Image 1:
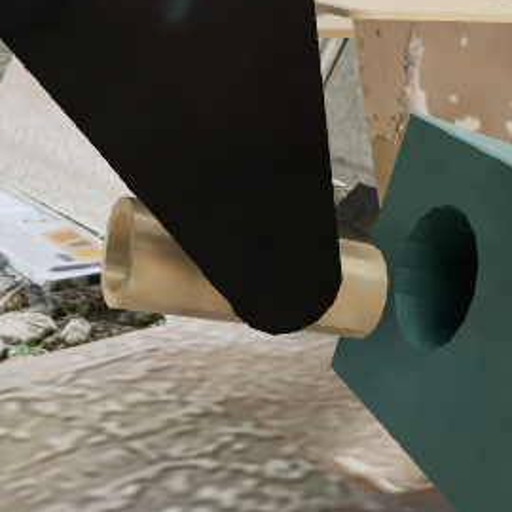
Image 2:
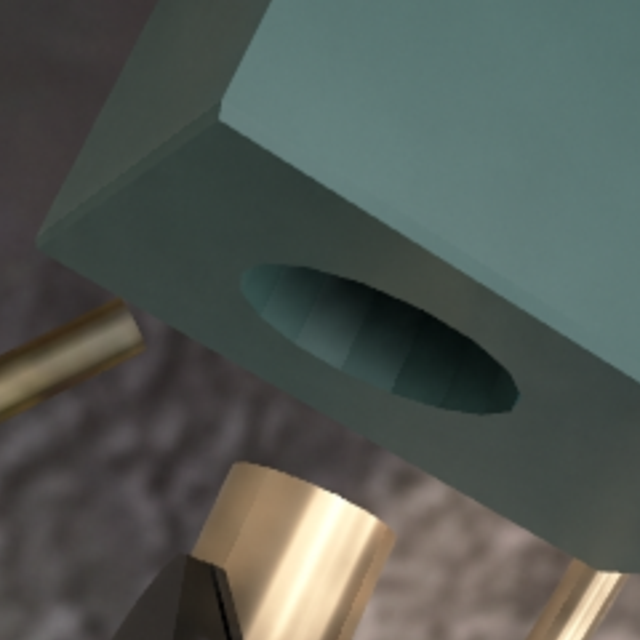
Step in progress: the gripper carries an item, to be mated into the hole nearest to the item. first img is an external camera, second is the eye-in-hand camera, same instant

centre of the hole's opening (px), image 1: x=433, y=278
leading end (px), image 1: x=362, y=291
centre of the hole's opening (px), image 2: x=377, y=342
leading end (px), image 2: x=314, y=502
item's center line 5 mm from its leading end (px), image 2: x=269, y=600
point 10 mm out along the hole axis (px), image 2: x=286, y=538
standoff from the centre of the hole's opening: 8 mm
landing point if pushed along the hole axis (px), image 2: x=380, y=360
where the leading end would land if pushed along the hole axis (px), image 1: x=432, y=304
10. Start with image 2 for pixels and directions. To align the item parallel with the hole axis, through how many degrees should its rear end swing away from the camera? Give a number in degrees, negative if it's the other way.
-1
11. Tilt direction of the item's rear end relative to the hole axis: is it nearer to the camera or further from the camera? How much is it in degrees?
further, 1 degree
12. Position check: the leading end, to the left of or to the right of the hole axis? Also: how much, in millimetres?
0 mm
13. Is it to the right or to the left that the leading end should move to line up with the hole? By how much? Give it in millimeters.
0 mm
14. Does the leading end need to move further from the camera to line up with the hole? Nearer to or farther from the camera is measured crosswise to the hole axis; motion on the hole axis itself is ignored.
no
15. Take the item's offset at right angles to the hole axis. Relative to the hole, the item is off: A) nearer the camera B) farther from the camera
B
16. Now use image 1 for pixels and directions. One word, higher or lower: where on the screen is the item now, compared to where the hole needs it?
lower
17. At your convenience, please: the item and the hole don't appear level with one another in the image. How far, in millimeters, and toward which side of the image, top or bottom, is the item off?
Toward the bottom, 2 mm
